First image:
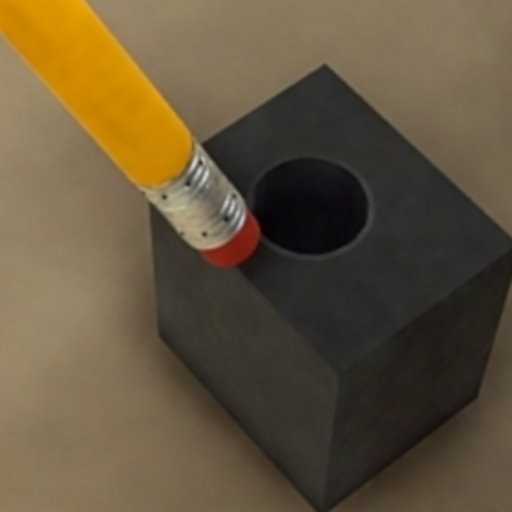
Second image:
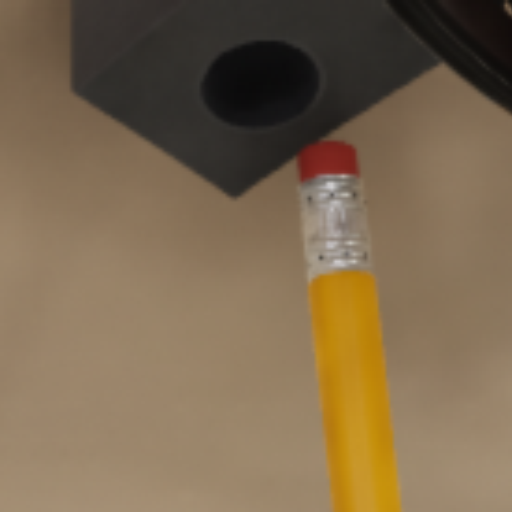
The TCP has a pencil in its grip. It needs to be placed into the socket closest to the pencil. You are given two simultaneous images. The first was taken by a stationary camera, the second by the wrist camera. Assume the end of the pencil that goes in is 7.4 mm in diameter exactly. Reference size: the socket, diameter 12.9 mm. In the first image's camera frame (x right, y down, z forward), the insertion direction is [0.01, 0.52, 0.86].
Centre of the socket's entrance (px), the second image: x=260, y=85
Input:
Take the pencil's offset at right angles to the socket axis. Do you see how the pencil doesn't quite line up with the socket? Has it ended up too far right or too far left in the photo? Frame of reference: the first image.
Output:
It's ended up too far left.
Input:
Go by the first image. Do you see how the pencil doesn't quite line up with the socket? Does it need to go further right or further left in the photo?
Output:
It needs to go further right.
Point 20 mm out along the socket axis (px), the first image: x=319, y=90
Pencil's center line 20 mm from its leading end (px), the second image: x=344, y=308
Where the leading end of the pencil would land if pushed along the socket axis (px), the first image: x=232, y=257
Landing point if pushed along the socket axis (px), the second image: x=323, y=134
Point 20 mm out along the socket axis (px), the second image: x=278, y=196
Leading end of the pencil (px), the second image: x=326, y=151
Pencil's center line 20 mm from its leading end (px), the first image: x=143, y=136
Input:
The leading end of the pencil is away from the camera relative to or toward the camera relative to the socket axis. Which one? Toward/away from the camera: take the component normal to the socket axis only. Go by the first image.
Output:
Toward
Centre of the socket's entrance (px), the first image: x=309, y=205
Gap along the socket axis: 3.1 mm
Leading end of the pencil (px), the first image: x=233, y=241
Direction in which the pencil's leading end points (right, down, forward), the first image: [0.44, 0.48, 0.76]
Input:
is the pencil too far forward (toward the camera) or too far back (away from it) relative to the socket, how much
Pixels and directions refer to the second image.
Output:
too far back, 9.1 mm
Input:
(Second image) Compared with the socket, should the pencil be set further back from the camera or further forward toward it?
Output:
Further forward
